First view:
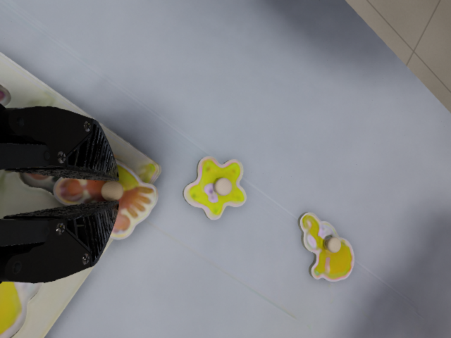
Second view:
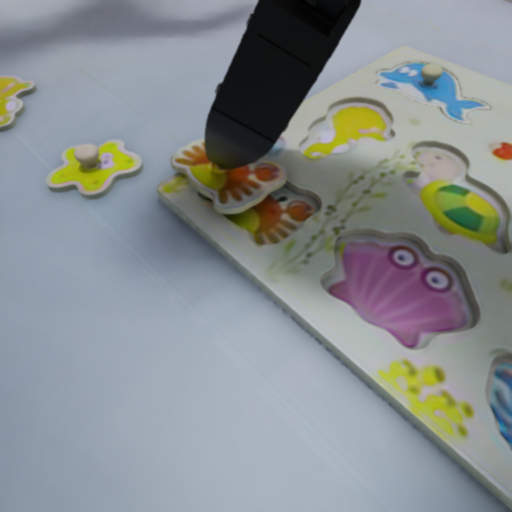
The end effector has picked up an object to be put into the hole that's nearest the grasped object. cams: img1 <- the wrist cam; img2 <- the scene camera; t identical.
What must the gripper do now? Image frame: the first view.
Roll the object 2° counterclockwise, as seen from its rear end. Move the object 20 mm left and 13 mm up in the image. Then guide it straight in.
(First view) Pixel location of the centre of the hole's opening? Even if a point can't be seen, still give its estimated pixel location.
(76, 172)
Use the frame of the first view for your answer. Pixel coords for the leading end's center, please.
(108, 192)
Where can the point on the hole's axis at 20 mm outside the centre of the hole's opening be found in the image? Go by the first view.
(73, 171)
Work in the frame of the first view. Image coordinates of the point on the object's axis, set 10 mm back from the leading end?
(108, 192)
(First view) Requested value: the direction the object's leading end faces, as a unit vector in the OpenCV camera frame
[-0.36, 0.05, 0.93]
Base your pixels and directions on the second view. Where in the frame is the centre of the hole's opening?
(258, 195)
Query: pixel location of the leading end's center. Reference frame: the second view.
(228, 170)
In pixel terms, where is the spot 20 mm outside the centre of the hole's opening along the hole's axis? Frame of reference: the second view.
(257, 164)
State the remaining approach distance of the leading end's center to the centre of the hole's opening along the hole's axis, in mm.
3 mm
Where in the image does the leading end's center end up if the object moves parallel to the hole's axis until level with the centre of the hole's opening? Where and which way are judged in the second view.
(228, 174)
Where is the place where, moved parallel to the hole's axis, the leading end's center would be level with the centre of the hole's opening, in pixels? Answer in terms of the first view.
(108, 192)
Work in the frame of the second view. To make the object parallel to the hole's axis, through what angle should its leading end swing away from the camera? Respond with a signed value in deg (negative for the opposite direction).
0
